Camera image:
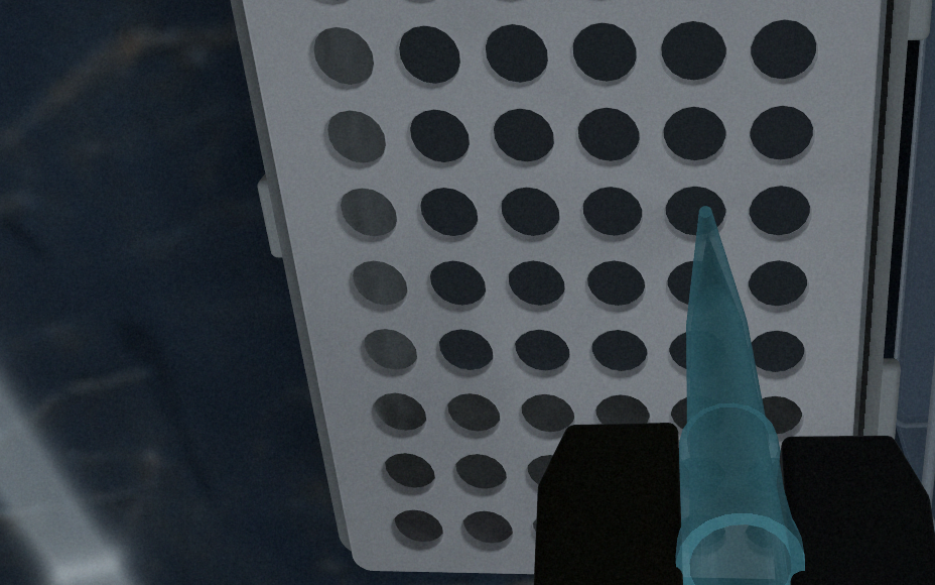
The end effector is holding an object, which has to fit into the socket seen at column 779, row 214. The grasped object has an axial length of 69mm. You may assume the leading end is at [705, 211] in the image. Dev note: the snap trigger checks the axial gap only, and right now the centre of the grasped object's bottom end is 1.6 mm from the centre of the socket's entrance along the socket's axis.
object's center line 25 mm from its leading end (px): [714, 298]
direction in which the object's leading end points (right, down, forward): [0.02, -0.42, 0.91]
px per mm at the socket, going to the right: 8.0
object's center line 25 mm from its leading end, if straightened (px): [702, 315]
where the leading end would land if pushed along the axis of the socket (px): [705, 206]

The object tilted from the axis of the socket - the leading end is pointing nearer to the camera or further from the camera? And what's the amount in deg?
4° further

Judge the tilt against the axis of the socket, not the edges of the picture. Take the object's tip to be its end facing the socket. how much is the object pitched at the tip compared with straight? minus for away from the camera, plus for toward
-4°

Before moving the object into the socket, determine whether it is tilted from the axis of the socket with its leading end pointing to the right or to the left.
left

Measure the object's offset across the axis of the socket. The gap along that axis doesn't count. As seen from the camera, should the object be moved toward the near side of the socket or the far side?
far

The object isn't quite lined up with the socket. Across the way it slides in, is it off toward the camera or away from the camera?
toward
